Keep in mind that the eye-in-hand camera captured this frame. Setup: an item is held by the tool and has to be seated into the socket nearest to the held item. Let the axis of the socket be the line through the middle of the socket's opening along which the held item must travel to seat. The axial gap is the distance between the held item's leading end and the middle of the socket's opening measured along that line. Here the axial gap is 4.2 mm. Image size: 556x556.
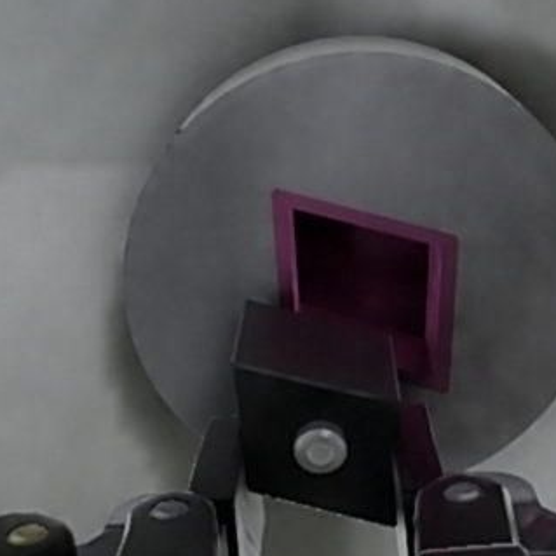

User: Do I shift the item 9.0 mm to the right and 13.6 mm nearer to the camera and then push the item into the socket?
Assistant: Yes. It's already straight, so go ahead.
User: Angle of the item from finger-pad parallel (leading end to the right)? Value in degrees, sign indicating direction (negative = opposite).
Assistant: +0.5
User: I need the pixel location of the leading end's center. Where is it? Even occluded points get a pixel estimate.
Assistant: (318, 377)
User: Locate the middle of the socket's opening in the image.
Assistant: (364, 297)
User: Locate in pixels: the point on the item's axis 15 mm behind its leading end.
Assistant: (317, 420)
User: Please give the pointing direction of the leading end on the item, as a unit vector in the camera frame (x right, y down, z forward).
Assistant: [-0.09, -0.32, 0.94]
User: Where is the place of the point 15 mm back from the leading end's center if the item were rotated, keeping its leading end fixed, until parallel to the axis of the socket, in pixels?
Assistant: (318, 421)
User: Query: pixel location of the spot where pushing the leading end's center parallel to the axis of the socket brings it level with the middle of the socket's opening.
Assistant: (318, 367)
